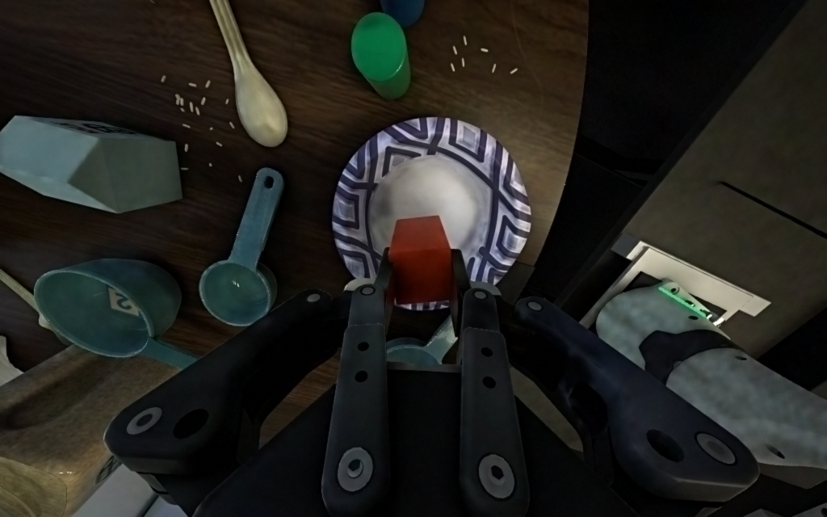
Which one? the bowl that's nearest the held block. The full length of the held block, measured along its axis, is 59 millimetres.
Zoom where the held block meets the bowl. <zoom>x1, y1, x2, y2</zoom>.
<zoom>290, 50, 600, 360</zoom>
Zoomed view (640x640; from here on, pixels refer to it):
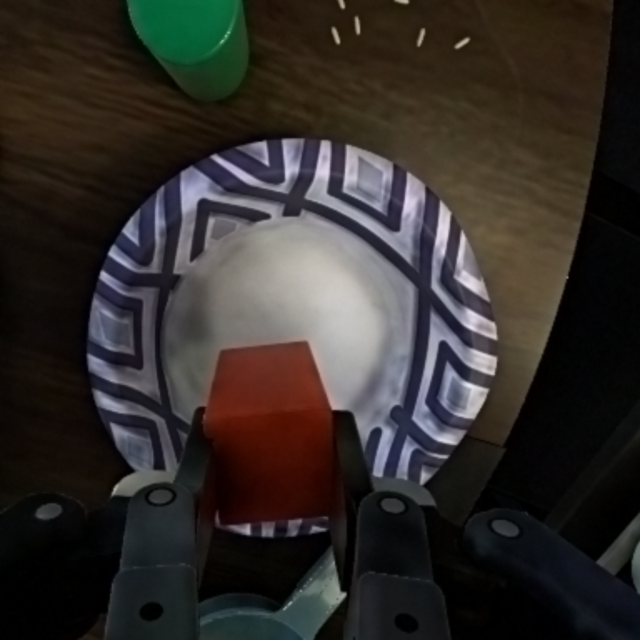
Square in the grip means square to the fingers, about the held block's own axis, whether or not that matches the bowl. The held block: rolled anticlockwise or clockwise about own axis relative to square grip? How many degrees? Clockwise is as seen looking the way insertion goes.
8° anticlockwise
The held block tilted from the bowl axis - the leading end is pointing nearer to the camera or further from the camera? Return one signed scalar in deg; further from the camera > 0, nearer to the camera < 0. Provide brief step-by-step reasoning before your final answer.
Leading end at (268,386)
50 mm back along its center line: (271,453)
If it were straight, that would be at (266,453)
The difference has a component of 0.2 px further from the camera
At about 3.54 px/mm, that's 0.2 / 3.54 = 0.1 mm
Its rear end leans asin(0.1 / 50) = 0° that way
Final answer: 0
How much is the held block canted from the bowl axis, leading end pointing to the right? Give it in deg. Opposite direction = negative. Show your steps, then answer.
Leading end at (268,386)
50 mm back along its center line: (271,453)
If it were straight, that would be at (266,453)
The difference has a component of 5.0 px to the right
At about 3.96 px/mm, that's 5.0 / 3.96 = 1.3 mm
Its rear end leans asin(1.3 / 50) = 1° that way, so its leading end points to the left
Final answer: -1
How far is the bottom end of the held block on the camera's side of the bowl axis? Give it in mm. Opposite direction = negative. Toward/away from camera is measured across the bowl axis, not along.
0.4
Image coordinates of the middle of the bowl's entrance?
(287,369)
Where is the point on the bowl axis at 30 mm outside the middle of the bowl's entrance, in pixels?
(290,397)
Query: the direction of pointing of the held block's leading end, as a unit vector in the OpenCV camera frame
[0.00, -0.41, 0.91]
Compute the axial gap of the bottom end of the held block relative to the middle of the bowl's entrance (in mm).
19.9
